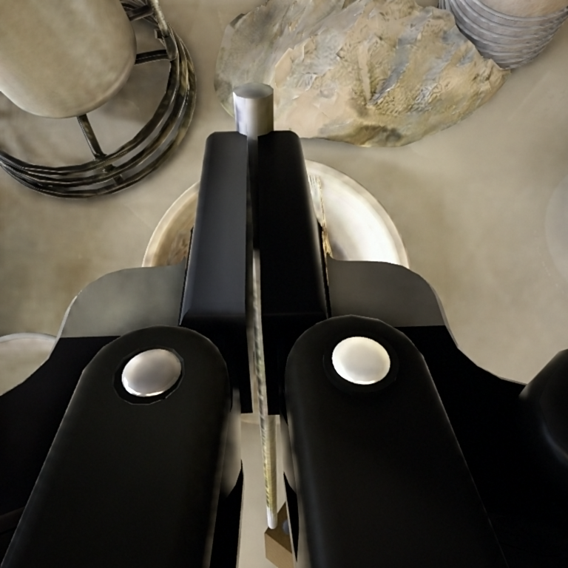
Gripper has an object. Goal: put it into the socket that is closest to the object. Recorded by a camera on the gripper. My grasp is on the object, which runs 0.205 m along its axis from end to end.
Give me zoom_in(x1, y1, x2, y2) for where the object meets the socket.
zoom_in(230, 468, 330, 568)
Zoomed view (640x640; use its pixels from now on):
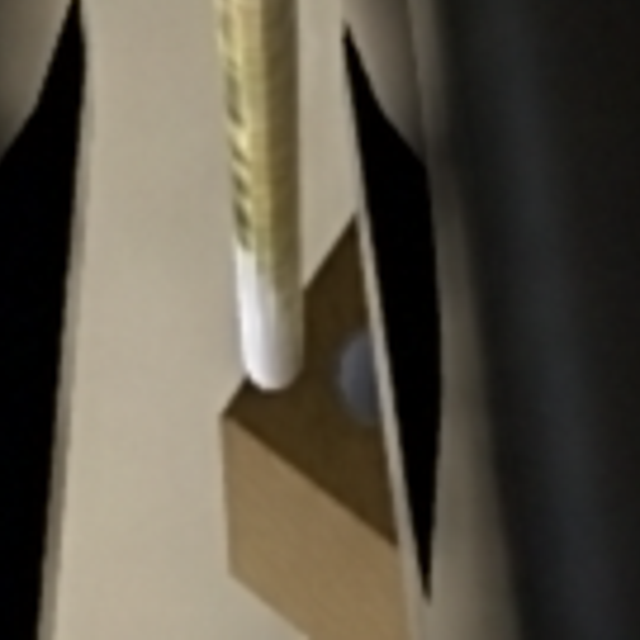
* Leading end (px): (274, 357)
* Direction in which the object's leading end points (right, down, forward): [-0.01, 0.70, 0.72]
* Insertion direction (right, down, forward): [-0.01, 0.74, 0.67]
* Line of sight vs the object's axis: 15°
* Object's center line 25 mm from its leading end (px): (269, 247)
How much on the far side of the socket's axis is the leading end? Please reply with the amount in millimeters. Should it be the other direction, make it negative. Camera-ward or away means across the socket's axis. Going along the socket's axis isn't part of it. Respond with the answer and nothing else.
-0.5
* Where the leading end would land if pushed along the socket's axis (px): (274, 381)
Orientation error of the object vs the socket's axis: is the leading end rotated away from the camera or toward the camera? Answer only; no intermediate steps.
Away
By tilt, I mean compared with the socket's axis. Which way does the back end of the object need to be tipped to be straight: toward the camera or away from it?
The back end needs to be tipped away from the camera.
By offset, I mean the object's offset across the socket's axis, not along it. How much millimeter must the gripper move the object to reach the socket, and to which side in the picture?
8.1 mm to the right
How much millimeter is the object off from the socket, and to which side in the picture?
8.1 mm to the left
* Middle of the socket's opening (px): (381, 374)
